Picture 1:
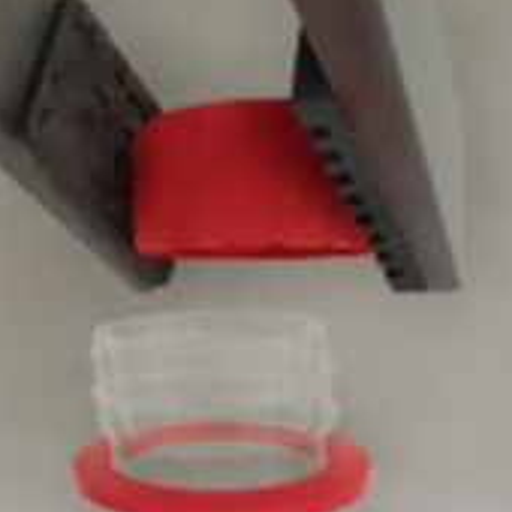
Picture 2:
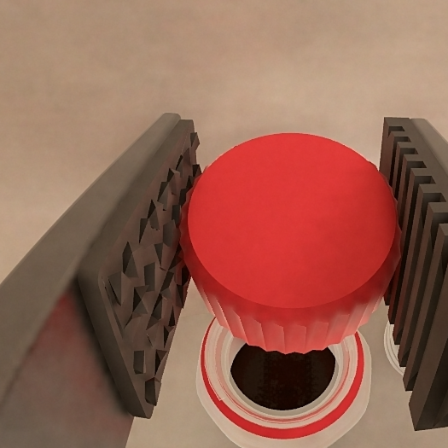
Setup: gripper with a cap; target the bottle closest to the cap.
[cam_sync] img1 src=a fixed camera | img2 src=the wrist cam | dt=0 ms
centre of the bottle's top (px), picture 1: (206,327)
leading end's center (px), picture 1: (259,252)
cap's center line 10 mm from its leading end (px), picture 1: (256,172)
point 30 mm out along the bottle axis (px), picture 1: (185,59)
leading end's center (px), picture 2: (291,264)
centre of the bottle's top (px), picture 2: (281,354)
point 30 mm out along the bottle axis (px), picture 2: (277,328)
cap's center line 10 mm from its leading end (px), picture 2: (291,233)
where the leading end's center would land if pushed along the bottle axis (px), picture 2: (291,275)
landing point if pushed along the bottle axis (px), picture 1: (263,308)
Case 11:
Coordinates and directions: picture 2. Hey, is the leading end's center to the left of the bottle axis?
no
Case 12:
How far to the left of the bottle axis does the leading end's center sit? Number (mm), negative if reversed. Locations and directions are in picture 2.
-1.3
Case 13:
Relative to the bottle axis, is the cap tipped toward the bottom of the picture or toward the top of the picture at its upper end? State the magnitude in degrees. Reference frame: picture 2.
up, 9°
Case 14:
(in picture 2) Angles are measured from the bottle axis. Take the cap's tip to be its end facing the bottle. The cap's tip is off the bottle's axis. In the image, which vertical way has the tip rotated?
Down
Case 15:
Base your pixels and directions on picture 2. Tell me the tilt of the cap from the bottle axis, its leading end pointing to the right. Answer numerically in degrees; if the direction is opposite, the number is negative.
1
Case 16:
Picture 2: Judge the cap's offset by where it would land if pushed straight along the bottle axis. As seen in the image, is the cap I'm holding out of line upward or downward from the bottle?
upward
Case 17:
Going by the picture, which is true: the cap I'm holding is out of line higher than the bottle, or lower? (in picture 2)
higher
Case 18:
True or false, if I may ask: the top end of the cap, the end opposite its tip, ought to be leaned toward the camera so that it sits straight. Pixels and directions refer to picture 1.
True
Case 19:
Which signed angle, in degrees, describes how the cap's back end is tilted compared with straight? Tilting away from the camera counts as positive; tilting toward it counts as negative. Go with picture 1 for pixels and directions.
+9°
